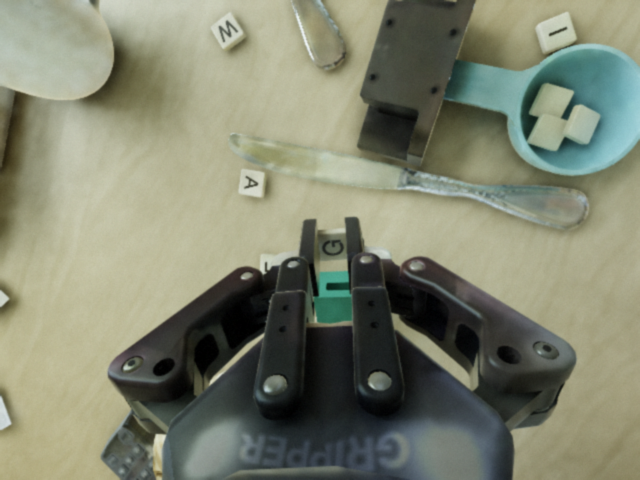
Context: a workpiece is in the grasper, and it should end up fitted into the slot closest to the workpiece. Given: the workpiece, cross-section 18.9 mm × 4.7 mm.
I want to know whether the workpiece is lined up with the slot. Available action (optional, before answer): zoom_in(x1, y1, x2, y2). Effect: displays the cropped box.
zoom_in(290, 190, 420, 320)
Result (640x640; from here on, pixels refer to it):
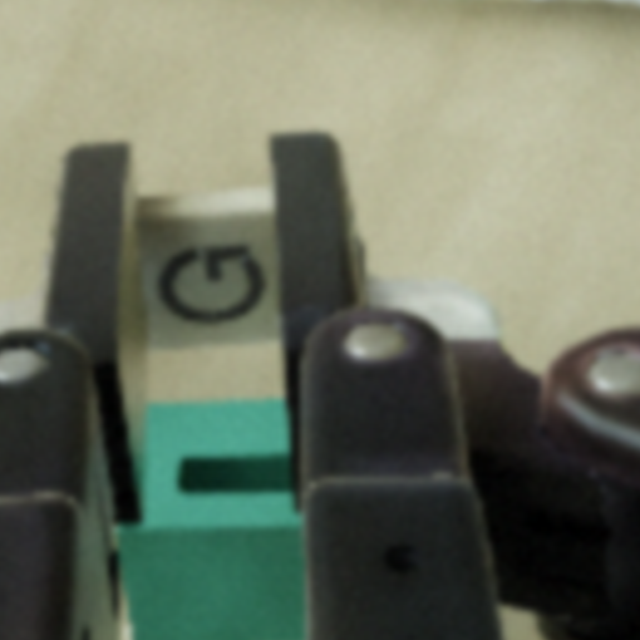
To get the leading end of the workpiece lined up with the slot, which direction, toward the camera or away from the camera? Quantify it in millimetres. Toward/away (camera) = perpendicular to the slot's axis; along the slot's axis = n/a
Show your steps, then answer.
Leading end at [218, 337], slot at [262, 473]
Gap along the axis ≈ 26.3 mm
Pushed straight in, it lands at [237, 510]
Its miss has a component of 33.9 px toward the camera
Scale that way ≈ 5.46 px/mm
Offset = 33.9 / 5.46 = 6.2 mm
Answer: Away, 6.2 mm
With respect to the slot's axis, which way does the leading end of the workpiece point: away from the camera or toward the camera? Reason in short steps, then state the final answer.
If it were straight, the workpiece would be seen about 54° from end-on
It's seen about 50° from end-on
Its tail end leans 54 - 50 = 4° toward the camera, so its leading end points away from the camera
Answer: Away
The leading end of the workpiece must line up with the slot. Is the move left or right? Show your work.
Leading end at [218, 337], slot at [262, 473]
Gap along the axis ≈ 26.3 mm
Pushed straight in, it lands at [237, 510]
Its miss has a component of 28.4 px left
Scale that way ≈ 8.09 px/mm
Offset = 28.4 / 8.09 = 3.5 mm
Answer: Right
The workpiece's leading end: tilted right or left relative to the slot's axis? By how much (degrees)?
0 degrees
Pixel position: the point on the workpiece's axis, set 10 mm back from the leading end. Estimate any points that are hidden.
[210, 267]
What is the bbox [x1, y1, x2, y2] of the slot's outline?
[176, 452, 348, 494]
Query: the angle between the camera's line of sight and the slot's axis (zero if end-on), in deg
49 degrees
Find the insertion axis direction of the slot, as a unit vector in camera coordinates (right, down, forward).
[0.11, 0.83, 0.54]
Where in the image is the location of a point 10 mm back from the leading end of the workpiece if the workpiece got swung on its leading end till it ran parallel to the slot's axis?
[210, 264]
